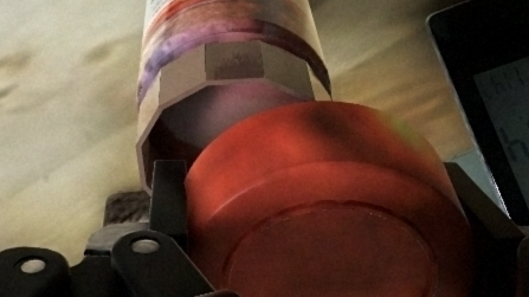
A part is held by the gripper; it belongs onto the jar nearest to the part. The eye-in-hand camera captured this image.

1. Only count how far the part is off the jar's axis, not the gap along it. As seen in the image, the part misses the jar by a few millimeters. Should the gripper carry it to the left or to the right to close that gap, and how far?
To the left, 15.4 mm
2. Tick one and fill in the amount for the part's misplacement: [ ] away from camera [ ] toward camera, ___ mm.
Toward camera, 3.3 mm
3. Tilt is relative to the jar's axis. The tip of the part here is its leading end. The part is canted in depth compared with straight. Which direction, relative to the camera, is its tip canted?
Away from the camera
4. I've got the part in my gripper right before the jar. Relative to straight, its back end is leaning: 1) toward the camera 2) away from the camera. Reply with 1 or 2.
1
